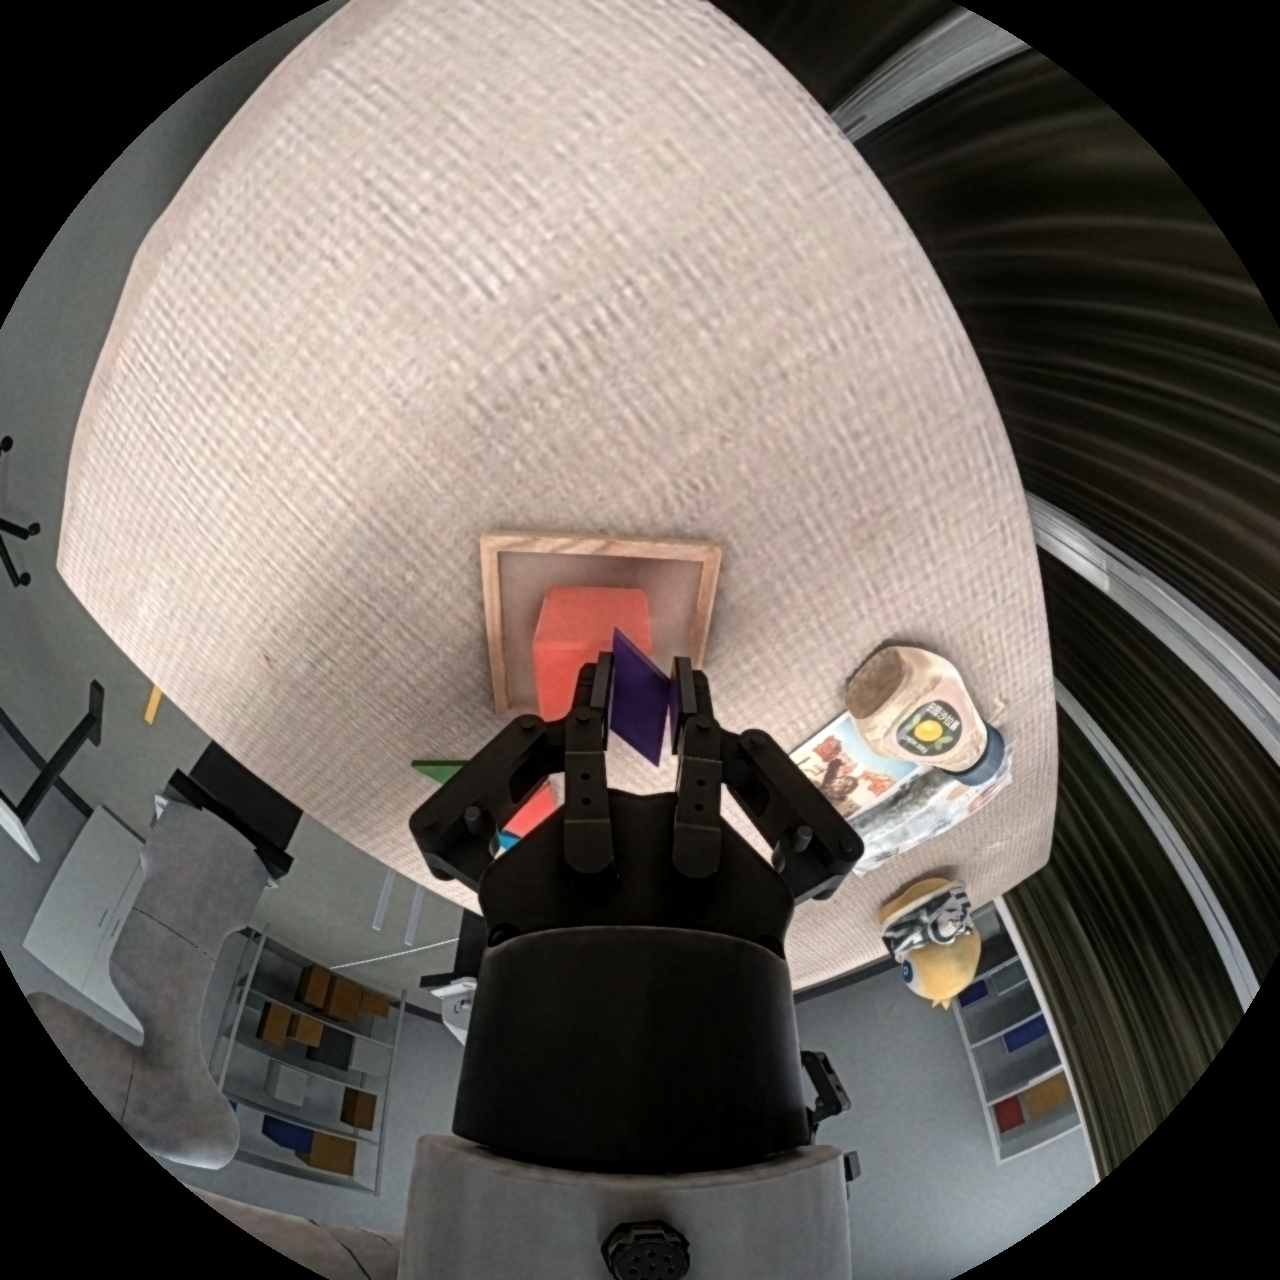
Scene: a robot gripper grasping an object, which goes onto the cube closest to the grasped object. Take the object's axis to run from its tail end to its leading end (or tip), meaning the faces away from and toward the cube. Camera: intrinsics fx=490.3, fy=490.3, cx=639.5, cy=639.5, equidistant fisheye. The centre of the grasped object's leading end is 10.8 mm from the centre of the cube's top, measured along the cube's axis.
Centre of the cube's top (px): [592, 691]
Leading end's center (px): [638, 700]
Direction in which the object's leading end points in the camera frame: [0.01, -0.55, 0.83]
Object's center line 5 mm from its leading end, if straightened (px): [639, 707]
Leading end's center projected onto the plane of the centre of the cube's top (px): [637, 685]
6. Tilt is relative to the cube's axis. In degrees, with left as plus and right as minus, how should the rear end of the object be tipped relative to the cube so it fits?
-3°
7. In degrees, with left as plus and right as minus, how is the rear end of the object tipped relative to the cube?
+3°
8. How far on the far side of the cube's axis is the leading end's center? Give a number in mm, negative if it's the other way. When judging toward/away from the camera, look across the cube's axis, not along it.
-3.8
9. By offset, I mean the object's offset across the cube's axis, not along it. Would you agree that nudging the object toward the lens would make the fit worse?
Yes
